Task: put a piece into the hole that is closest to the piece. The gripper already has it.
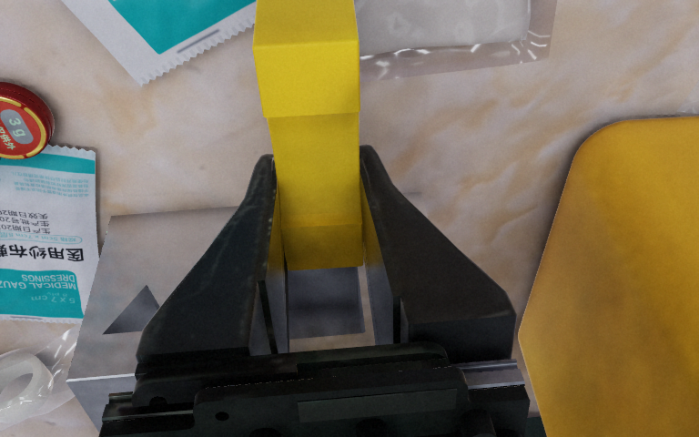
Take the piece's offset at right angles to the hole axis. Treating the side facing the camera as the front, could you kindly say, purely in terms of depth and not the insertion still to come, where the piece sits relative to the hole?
Behind it

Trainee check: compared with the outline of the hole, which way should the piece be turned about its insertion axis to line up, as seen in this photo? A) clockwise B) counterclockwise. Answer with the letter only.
B

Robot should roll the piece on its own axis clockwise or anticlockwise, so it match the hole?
anticlockwise

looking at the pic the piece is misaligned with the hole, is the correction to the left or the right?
to the left

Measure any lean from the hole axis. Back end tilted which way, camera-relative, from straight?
Toward the camera.

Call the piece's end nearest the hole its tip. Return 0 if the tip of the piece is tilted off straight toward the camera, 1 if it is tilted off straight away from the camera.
1
